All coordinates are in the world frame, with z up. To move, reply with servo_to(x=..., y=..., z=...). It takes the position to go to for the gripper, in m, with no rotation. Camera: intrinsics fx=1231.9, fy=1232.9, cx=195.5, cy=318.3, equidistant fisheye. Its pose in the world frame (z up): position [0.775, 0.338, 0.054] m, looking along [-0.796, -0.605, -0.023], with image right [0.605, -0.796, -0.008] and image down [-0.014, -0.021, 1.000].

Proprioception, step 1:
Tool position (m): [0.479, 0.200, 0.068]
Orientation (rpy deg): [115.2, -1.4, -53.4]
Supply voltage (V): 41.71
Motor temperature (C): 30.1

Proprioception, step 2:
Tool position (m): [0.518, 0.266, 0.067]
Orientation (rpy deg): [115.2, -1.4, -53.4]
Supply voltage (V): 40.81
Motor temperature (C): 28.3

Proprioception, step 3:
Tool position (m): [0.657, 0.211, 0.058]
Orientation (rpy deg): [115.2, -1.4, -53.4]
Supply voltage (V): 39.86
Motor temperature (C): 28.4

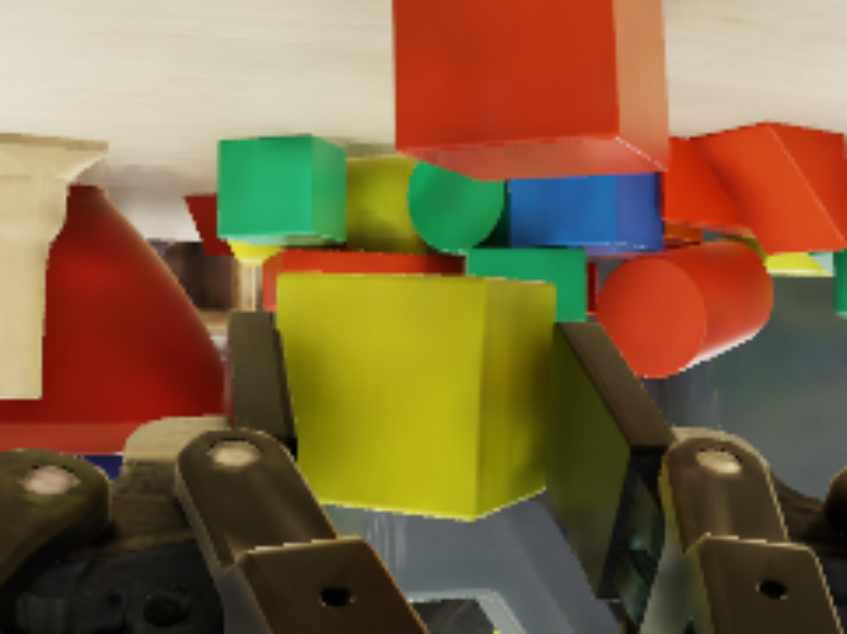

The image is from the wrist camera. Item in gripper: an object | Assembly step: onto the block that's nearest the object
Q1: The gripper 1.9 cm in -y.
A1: servo_to(x=0.657, y=0.192, z=0.058)

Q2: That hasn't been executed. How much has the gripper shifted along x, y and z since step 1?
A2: [0.178, 0.011, -0.010]

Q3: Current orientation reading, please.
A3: [115.2, -1.4, -53.4]
